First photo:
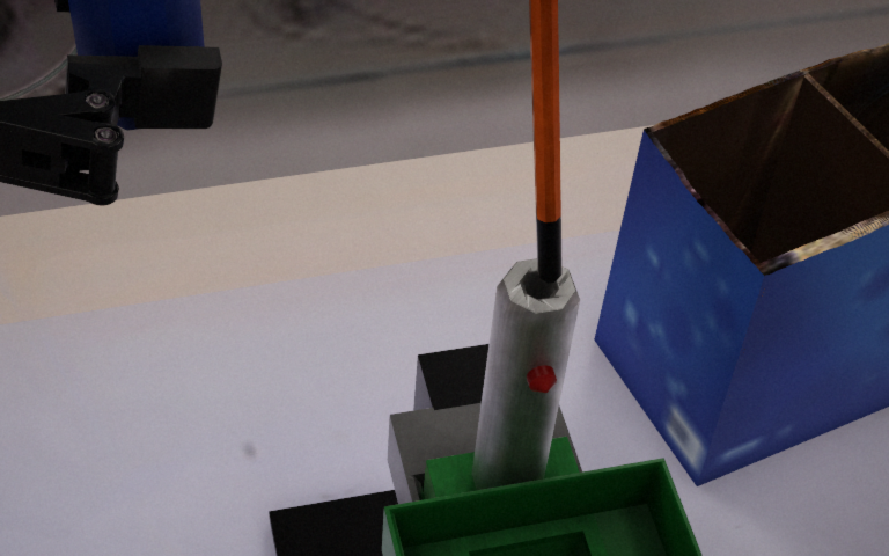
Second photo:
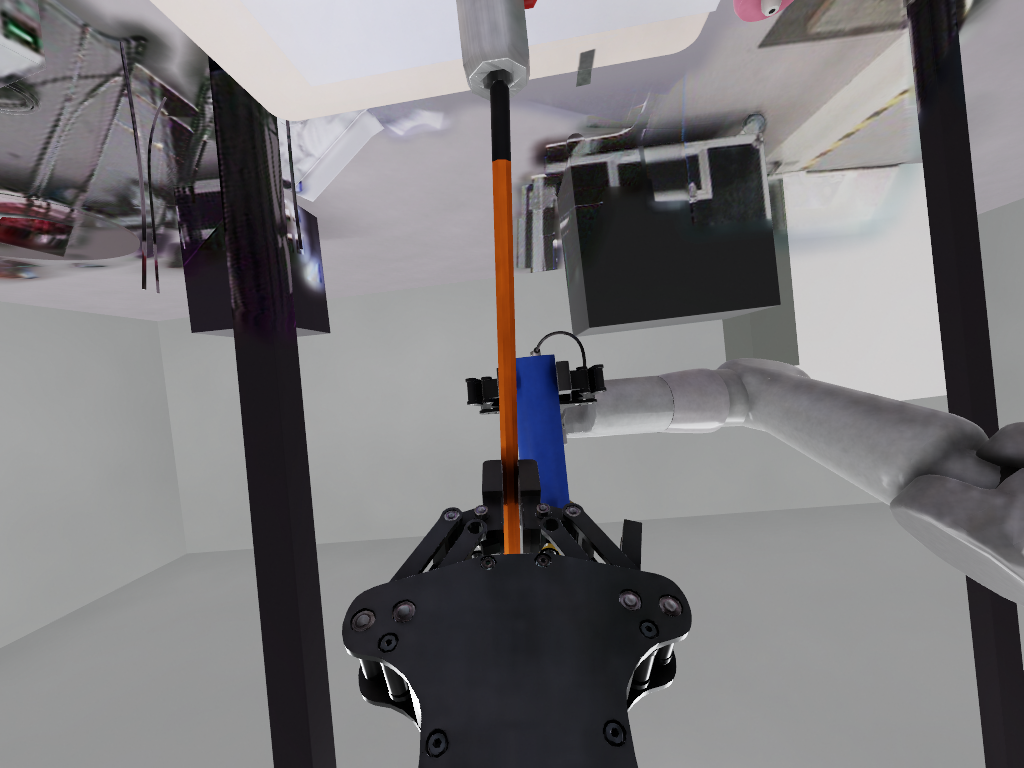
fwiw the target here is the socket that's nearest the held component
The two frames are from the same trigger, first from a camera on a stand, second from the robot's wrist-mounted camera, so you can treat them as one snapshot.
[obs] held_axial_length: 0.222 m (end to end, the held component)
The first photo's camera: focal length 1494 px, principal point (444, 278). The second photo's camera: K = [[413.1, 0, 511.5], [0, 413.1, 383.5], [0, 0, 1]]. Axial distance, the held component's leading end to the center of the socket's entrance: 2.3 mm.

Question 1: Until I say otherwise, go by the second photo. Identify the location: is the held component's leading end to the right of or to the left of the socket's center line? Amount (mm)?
0 mm
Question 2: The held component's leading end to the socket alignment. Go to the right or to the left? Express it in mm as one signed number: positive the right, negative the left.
0
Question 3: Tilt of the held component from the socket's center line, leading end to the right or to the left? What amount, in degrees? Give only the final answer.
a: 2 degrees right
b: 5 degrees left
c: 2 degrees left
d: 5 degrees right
d
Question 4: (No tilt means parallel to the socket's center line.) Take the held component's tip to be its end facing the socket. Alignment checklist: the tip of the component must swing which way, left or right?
left
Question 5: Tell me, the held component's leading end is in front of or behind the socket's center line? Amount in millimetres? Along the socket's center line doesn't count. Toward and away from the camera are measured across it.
3 mm in front
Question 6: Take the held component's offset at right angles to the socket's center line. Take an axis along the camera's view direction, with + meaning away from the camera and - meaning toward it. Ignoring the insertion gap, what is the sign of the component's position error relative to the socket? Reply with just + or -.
-
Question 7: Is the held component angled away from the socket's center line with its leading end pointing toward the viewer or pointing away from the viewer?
Toward
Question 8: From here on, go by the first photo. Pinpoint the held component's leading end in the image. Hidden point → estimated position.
(549, 279)
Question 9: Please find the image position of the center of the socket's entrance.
(539, 284)
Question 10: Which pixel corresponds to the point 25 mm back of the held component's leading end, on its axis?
(548, 220)
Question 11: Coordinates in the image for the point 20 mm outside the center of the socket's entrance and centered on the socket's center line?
(547, 241)
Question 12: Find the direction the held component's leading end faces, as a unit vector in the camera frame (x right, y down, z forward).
[0.07, 0.69, 0.72]
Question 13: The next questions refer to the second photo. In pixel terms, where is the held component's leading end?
(499, 82)
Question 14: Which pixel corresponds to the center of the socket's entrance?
(498, 81)
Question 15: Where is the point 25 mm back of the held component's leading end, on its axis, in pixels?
(501, 155)
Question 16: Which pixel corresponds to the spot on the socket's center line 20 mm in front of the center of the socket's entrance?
(504, 135)
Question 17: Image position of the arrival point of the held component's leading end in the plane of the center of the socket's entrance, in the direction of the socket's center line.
(498, 75)
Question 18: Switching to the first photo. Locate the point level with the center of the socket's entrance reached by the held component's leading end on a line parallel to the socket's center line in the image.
(549, 284)
